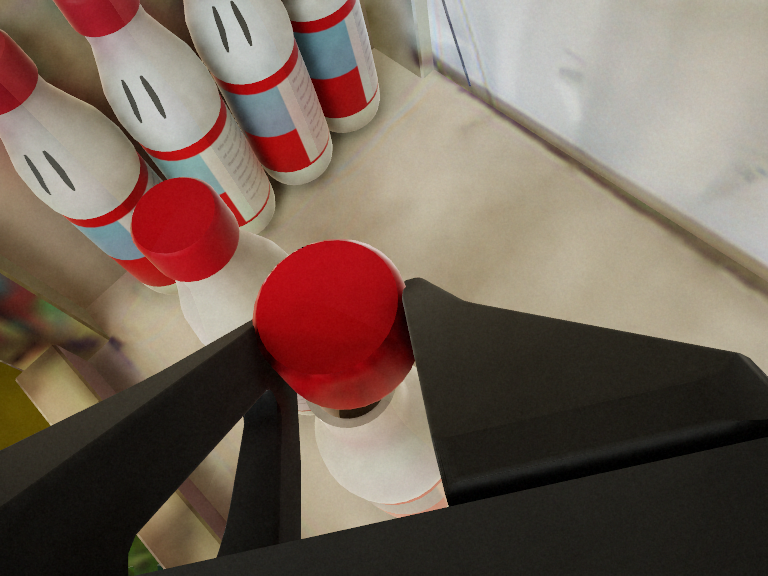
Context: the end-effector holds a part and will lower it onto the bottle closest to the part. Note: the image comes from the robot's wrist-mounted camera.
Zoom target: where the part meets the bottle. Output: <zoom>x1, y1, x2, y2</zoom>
<zoom>210, 190, 540, 520</zoom>
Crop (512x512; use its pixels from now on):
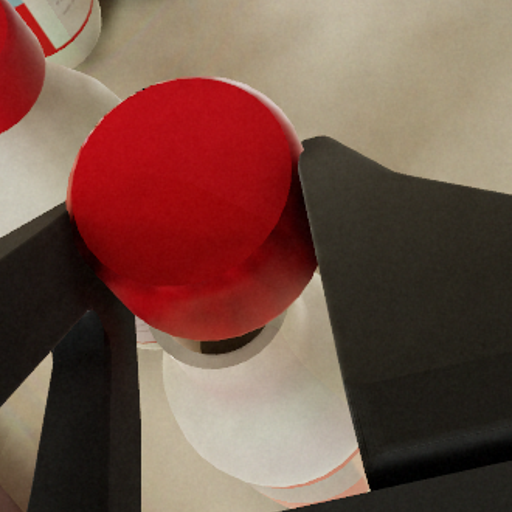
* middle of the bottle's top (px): [215, 294]
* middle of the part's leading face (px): [214, 229]
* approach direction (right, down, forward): [0.15, 0.39, 0.91]
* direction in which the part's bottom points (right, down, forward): [0.19, 0.42, 0.89]
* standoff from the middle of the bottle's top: 34 mm
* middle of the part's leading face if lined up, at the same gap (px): [157, 214]
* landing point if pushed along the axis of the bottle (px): [260, 307]
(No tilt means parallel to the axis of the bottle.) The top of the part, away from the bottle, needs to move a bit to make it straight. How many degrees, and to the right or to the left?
2° to the right
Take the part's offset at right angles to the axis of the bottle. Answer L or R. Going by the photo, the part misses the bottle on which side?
R
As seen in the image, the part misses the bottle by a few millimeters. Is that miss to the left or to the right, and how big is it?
To the right, 6 mm
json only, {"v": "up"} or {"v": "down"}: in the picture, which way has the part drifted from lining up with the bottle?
{"v": "down"}
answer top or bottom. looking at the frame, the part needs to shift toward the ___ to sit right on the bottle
top
